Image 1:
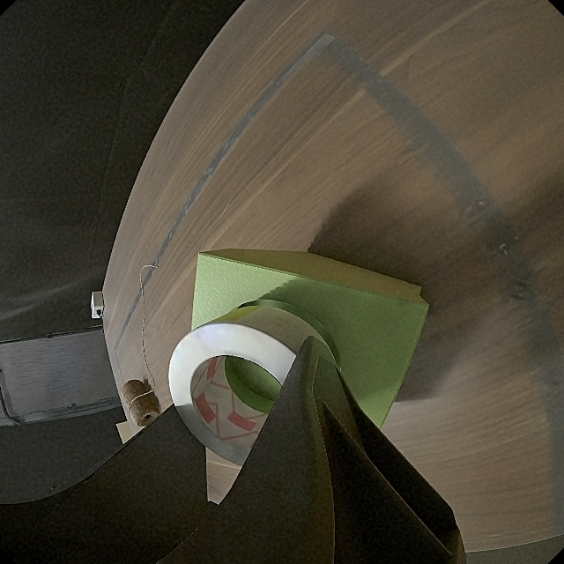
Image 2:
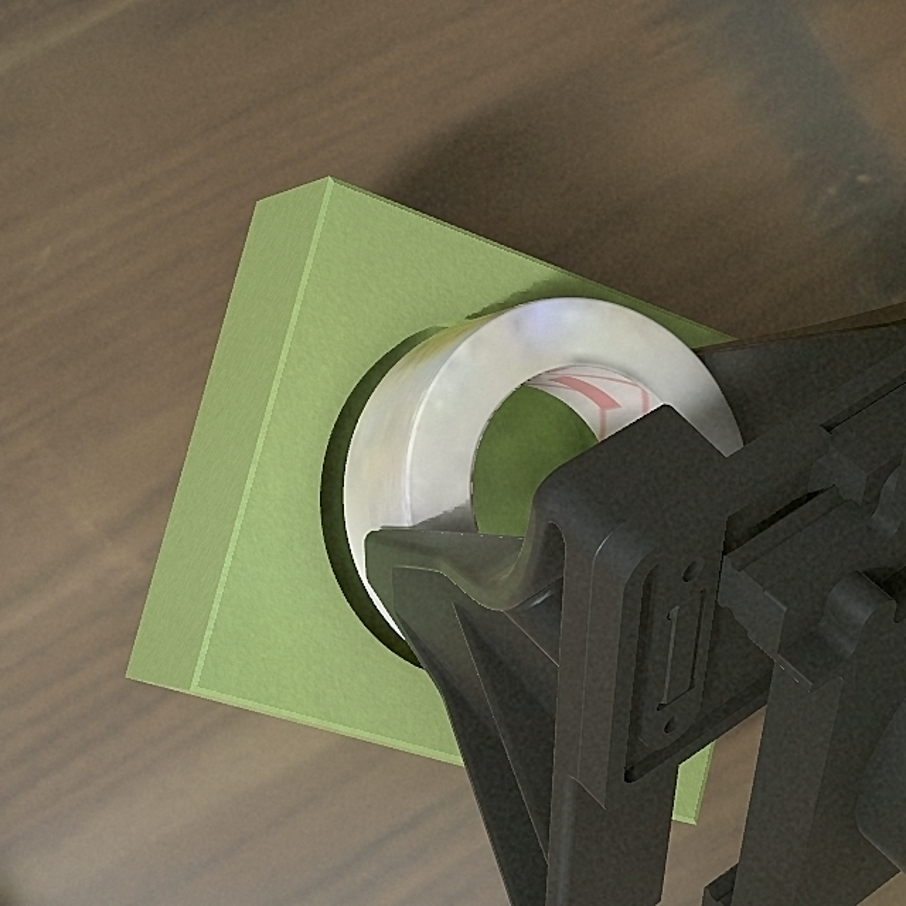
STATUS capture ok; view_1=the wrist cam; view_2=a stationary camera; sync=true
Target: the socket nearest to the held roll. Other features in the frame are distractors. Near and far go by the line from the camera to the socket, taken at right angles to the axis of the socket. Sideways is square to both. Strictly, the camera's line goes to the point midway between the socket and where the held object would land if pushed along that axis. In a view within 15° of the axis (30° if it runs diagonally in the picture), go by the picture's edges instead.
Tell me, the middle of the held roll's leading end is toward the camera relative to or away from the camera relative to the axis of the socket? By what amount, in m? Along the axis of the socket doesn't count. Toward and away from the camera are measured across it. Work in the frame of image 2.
0.000 m

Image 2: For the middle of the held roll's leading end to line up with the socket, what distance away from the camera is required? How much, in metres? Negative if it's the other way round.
0.000

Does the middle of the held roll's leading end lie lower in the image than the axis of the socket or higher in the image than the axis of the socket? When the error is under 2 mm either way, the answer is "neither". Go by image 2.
neither

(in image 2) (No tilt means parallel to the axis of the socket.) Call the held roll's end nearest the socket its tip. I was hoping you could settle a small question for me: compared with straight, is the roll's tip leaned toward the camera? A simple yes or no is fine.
No

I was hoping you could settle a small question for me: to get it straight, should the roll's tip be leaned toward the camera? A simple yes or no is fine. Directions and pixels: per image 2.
Yes

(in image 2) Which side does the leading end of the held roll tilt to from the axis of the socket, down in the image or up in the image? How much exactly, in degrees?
down, 2.7 deg
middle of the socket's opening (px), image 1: [271, 366]
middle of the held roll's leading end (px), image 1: [265, 376]
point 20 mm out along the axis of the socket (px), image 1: [257, 387]
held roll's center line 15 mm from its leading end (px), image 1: [252, 391]
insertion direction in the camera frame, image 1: [0.25, -0.17, 0.95]
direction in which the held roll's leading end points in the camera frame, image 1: [0.31, -0.12, 0.94]
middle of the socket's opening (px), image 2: [484, 499]
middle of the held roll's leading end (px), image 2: [512, 499]
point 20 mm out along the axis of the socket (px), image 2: [538, 498]
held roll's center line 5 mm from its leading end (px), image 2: [524, 497]
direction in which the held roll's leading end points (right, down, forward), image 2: [-0.42, 0.07, 0.90]
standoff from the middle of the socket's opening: 0.010 m
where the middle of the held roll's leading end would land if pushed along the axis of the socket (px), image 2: [485, 499]
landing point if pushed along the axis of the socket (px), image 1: [271, 366]

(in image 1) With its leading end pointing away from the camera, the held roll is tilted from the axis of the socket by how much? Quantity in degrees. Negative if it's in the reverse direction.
0.5

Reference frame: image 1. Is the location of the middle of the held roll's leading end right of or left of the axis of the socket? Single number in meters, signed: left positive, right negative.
0.000

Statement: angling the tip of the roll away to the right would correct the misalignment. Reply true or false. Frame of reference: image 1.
false

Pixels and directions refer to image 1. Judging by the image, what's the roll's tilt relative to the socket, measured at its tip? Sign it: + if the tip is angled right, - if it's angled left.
4.0°
